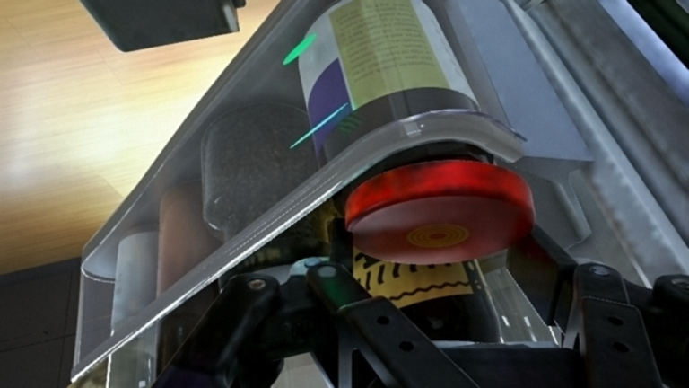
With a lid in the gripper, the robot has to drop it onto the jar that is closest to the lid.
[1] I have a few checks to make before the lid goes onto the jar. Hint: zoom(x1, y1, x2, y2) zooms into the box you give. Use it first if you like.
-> zoom(290, 40, 590, 340)
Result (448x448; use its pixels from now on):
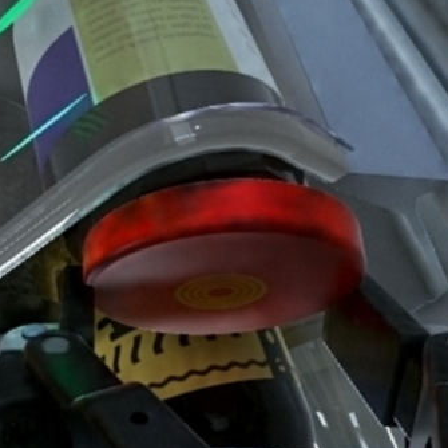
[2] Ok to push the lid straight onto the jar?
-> No. Tilt the lid's tail end 12 degrees right, pivoting on its leading end. Shift the lid 4.8 mm left and 6.2 mm away from the camera. Then push it straight on.
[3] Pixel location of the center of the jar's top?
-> x=191, y=239
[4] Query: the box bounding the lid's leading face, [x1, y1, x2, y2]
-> [82, 177, 358, 299]
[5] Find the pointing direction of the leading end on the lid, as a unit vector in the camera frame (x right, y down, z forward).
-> [0.01, -0.88, 0.47]
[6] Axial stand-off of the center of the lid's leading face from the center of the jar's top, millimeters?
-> 7.6 mm
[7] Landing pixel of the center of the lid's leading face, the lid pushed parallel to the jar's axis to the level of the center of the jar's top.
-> x=206, y=223
